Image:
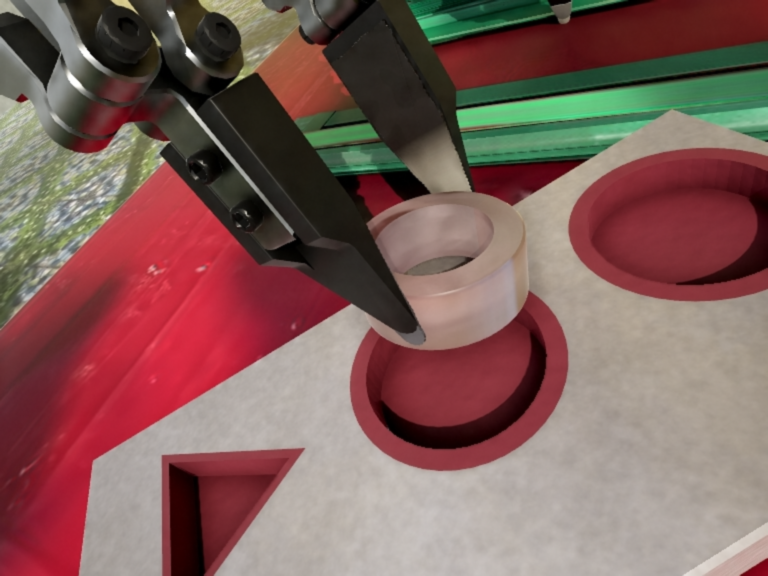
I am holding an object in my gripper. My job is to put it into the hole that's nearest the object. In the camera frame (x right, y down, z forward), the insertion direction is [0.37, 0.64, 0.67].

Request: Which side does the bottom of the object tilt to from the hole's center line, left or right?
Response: Left
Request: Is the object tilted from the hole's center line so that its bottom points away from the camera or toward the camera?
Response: Toward
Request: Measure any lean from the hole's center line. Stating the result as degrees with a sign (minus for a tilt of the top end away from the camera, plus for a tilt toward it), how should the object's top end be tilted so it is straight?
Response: +5°
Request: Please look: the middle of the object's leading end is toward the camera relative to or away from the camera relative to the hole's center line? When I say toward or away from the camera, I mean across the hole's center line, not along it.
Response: Away
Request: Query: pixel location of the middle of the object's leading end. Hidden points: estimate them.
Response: (443, 289)
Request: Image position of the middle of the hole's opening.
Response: (450, 359)
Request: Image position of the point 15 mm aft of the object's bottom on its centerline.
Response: (433, 242)
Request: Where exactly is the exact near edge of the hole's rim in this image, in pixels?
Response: (486, 440)
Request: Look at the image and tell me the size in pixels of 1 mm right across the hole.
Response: 4.2
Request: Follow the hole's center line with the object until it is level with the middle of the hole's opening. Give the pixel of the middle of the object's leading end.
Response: (448, 300)
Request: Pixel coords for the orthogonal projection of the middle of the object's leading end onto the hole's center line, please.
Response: (444, 348)
